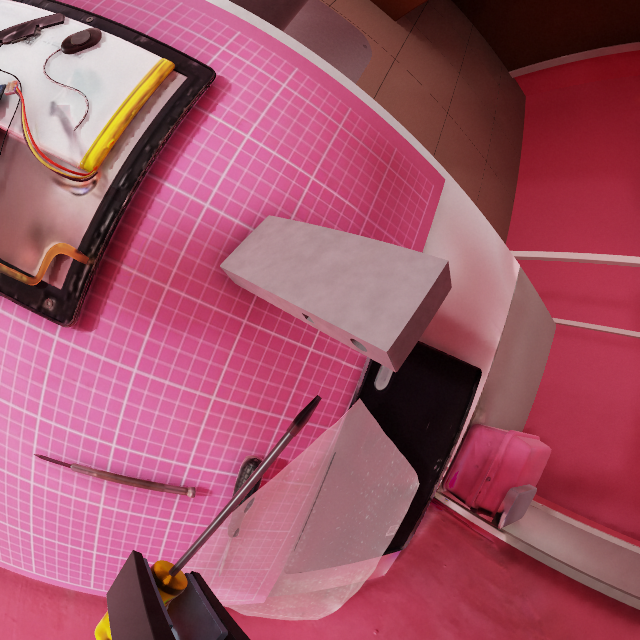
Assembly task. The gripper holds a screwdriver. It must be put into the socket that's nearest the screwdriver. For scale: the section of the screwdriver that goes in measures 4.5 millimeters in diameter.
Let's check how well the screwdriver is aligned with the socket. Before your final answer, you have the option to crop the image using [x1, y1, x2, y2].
[270, 290, 420, 440]
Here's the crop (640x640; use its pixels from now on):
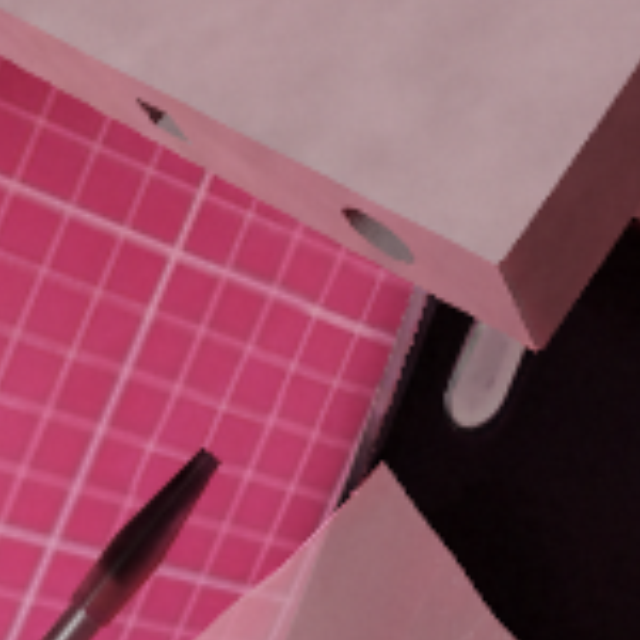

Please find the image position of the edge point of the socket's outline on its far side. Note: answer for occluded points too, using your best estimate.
(372, 244)

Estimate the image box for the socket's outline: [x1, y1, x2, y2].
[342, 207, 414, 263]

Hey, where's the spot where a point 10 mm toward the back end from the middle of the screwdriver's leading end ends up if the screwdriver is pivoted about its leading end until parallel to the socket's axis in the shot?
(136, 549)

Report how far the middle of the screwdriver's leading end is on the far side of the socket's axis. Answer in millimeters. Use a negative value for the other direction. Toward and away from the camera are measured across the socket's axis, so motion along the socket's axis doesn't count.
3

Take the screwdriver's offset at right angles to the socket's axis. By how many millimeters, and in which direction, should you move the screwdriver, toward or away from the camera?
3 mm toward the camera

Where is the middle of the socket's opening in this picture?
(378, 235)

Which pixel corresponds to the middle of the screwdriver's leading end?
(211, 454)

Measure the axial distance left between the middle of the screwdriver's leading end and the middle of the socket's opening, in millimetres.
23 mm

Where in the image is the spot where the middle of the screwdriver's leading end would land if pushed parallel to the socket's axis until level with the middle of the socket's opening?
(374, 242)

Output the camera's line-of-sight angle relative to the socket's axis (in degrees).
75 degrees

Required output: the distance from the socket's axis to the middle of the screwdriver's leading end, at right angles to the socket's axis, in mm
3 mm
